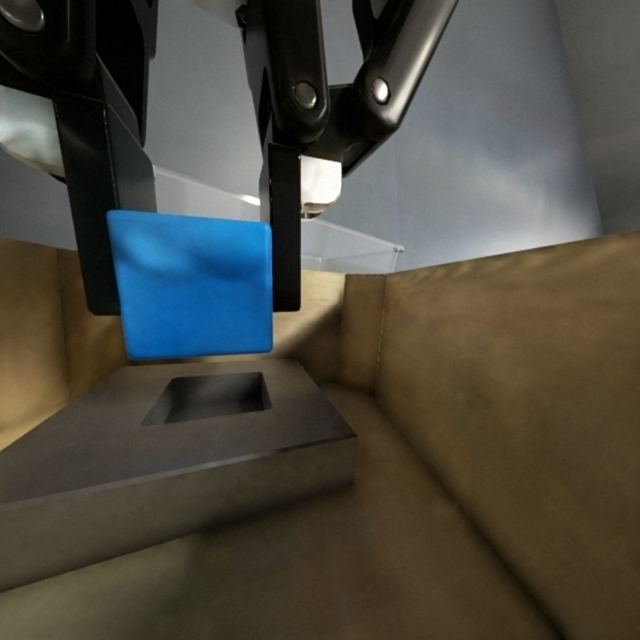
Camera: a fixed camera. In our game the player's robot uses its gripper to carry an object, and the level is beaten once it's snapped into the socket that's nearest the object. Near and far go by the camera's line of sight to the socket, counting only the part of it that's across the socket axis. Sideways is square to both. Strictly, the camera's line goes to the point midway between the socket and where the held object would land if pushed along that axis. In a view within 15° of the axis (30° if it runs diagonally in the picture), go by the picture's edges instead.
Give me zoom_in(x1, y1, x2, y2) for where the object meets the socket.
zoom_in(70, 170, 460, 560)
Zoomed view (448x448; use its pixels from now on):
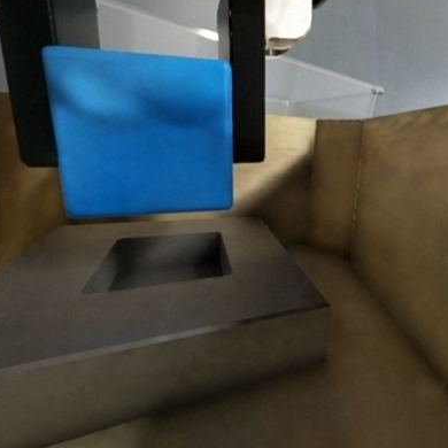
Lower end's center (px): (170, 195)
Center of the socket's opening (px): (169, 254)
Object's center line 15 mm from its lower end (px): (166, 133)
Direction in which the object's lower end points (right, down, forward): [-0.03, 0.98, 0.19]
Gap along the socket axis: 18 mm
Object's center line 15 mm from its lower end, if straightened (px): (171, 133)
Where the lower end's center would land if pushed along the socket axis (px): (169, 263)

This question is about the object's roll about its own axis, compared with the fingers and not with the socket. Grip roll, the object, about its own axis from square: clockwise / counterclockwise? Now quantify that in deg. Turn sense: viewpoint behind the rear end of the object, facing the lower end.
6.6° clockwise

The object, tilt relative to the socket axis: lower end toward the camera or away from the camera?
Away

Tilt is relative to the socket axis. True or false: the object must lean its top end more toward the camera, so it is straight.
False

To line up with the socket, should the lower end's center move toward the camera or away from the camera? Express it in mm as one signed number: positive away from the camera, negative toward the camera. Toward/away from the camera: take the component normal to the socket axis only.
5

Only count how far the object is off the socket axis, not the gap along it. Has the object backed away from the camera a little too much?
No

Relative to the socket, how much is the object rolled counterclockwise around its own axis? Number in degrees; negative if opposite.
-7.3

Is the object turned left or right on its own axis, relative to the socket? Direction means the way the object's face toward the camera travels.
Left

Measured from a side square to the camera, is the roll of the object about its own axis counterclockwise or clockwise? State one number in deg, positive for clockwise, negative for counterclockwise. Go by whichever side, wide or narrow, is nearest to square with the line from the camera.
12.3

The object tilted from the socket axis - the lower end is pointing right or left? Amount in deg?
3.7° right

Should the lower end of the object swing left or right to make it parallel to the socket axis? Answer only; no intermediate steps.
Left
